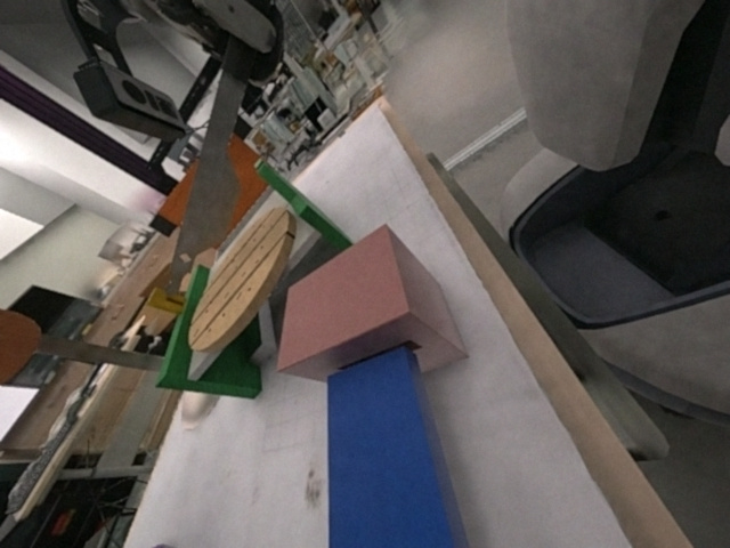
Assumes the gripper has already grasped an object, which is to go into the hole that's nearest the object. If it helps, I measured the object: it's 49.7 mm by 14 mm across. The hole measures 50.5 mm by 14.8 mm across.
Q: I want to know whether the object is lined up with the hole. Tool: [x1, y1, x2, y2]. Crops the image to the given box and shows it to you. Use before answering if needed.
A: [240, 258, 530, 548]
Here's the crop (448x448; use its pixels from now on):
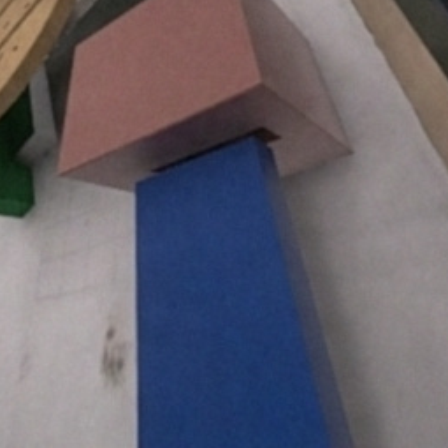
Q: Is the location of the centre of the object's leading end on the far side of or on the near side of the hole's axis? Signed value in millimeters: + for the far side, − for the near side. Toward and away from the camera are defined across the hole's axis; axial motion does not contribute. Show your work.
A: Leading end at [200, 165], hole at [213, 155]
Gap along the axis ≈ 4.3 mm
Pushed straight in, it lands at [199, 153]
Its miss has a component of 3.9 px to the near side
Scale that way ≈ 1.01 px/mm
Offset = 3.9 / 1.01 = 3.9 mm
=> -3.9
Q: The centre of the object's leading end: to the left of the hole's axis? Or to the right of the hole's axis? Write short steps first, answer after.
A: Leading end at [200, 165], hole at [213, 155]
Gap along the axis ≈ 4.3 mm
Pushed straight in, it lands at [199, 153]
Its miss has a component of 13.4 px left
Scale that way ≈ 2.74 px/mm
Offset = 13.4 / 2.74 = 4.9 mm
=> left
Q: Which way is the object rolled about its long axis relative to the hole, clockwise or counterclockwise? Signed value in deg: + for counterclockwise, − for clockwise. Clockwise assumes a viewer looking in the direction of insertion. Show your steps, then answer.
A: Across its leading end, its midline runs from [146, 185] to [263, 142]
Matched to the hole, that would run from [148, 186] to [261, 141]
So it's rolled about 3° clockwise
=> -3
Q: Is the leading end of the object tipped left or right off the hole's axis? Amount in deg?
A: left, 1 degree
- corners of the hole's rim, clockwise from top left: [149, 171], [263, 126], [283, 138], [173, 178]
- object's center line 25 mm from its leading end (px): [211, 248]
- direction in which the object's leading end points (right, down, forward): [-0.12, -0.74, 0.66]
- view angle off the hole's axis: 70 degrees
